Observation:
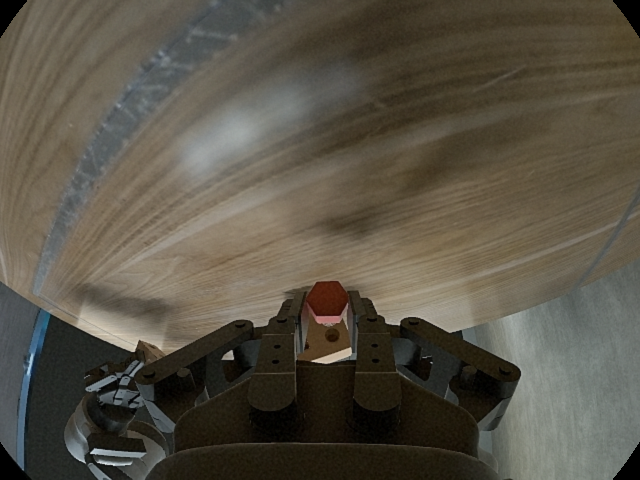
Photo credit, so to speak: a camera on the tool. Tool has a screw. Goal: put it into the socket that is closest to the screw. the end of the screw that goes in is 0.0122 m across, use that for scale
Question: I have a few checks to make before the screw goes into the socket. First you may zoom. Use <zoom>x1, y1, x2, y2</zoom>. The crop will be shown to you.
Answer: <zoom>280, 270, 380, 370</zoom>
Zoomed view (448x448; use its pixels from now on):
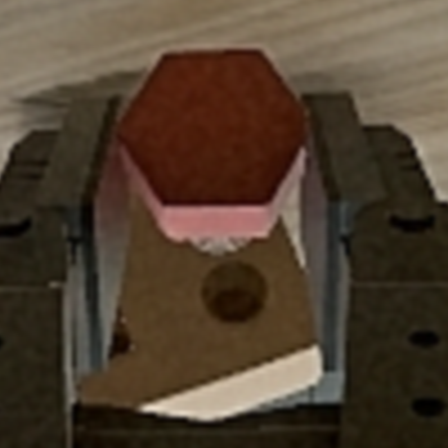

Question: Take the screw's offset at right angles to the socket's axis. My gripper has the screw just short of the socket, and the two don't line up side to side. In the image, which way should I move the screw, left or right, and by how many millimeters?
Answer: Right, 3 mm

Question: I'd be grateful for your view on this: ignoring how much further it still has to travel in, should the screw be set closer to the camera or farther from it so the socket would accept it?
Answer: farther

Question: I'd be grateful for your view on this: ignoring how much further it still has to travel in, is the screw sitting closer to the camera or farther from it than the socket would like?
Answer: closer
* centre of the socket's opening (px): x=234, y=292
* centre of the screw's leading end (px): x=219, y=216
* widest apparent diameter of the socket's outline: 67 px
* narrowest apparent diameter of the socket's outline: 63 px
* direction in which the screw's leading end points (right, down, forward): [0.05, 0.60, 0.80]

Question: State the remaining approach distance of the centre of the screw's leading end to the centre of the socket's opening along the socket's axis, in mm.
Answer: Hard to tell from this far: probably 50 to 74 mm. A closer look would help.
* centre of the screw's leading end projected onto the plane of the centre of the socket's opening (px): x=221, y=311
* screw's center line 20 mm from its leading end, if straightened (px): x=218, y=167
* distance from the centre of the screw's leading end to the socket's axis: 5 mm
